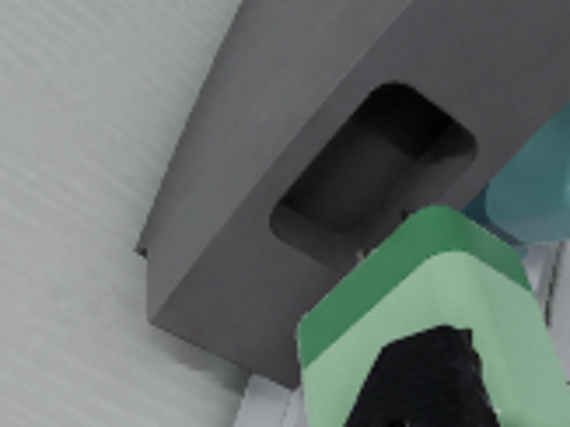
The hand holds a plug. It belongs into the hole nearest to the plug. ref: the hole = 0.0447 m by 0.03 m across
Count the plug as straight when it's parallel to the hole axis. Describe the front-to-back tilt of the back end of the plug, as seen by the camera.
Leaning away from the camera
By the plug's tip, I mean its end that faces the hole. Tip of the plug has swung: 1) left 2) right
2
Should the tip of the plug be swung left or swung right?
It should be swung left.
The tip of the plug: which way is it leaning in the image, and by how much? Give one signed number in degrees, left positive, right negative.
-6°
